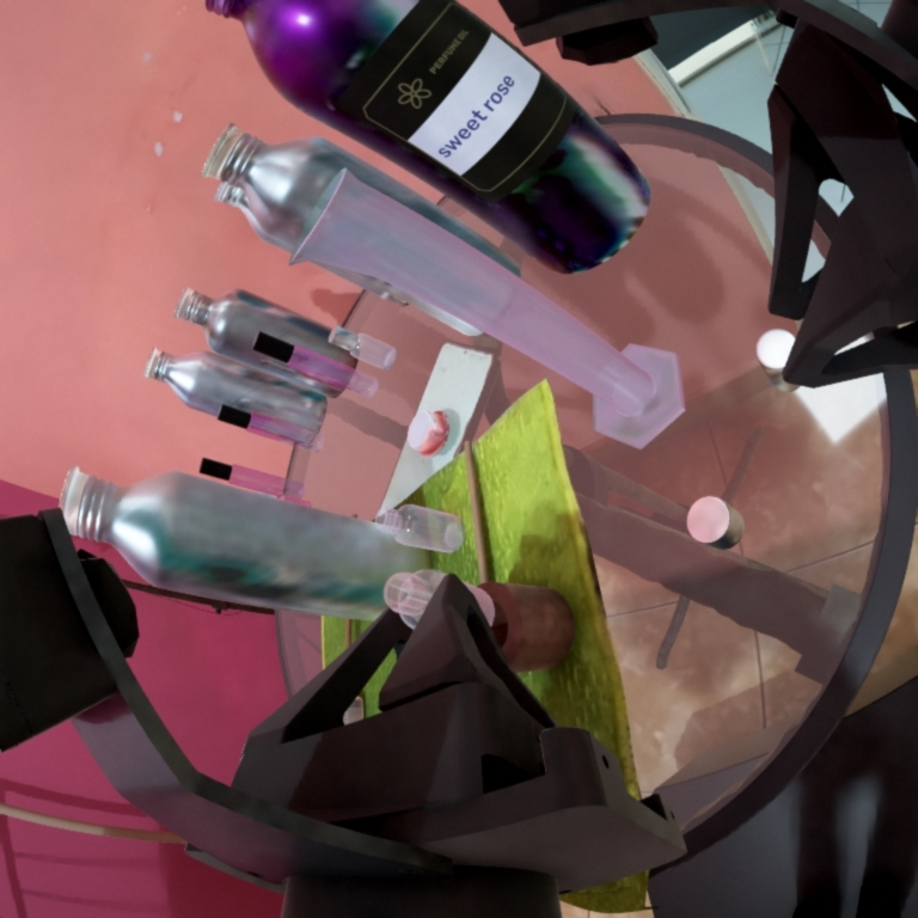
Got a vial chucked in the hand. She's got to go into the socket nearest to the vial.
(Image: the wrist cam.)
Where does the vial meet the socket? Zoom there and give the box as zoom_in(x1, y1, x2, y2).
zoom_in(290, 420, 550, 680)
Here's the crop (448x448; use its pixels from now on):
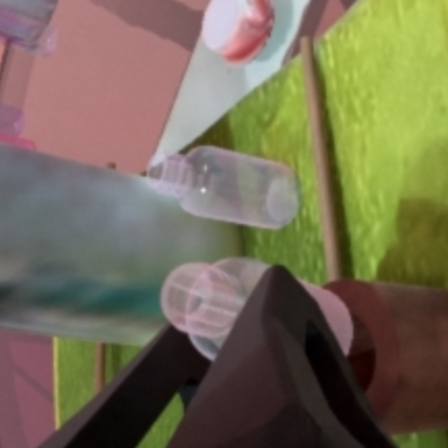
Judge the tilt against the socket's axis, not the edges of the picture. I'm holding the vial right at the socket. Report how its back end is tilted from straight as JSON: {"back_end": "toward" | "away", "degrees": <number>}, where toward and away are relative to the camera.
{"back_end": "toward", "degrees": 20}
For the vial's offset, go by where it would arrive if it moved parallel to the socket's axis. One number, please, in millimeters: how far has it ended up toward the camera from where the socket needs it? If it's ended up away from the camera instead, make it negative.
-3 mm
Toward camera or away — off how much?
3 mm away from the camera.
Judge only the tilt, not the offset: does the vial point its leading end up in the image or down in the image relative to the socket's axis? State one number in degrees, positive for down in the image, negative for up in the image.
6
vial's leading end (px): [312, 335]
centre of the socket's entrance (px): [338, 359]
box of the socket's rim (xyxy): [305, 310, 375, 407]
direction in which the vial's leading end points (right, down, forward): [0.48, 0.43, 0.76]
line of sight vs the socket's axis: 46°
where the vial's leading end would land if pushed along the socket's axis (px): [332, 337]
